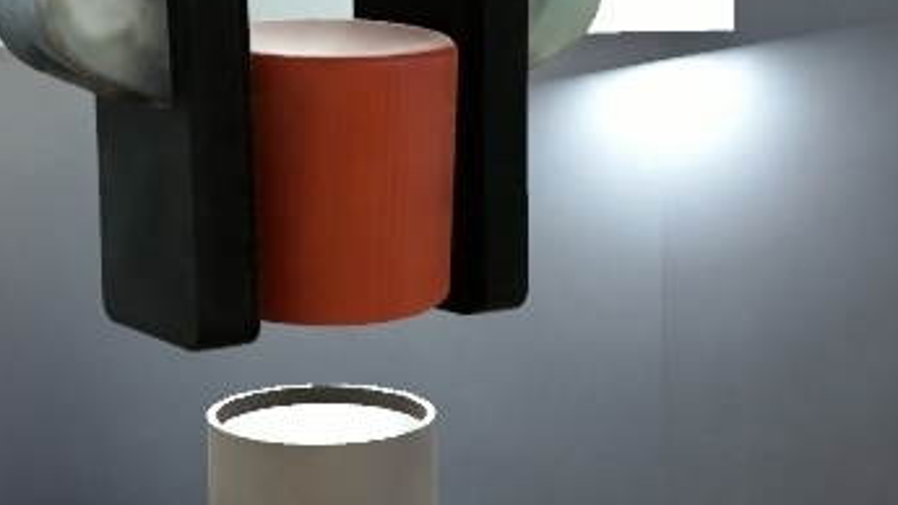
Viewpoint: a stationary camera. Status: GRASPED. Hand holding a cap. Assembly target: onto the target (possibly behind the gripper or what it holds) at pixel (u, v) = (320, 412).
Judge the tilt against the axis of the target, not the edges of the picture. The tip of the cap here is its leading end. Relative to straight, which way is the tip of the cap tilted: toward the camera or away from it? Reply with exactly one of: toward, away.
away

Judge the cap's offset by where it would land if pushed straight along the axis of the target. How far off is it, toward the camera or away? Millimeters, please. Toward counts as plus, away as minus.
+3.6 mm

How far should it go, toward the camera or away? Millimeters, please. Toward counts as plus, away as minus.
-3.6 mm

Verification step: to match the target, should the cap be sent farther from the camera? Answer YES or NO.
YES

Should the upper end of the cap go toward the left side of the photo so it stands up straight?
Yes

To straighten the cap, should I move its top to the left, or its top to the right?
Top to the left
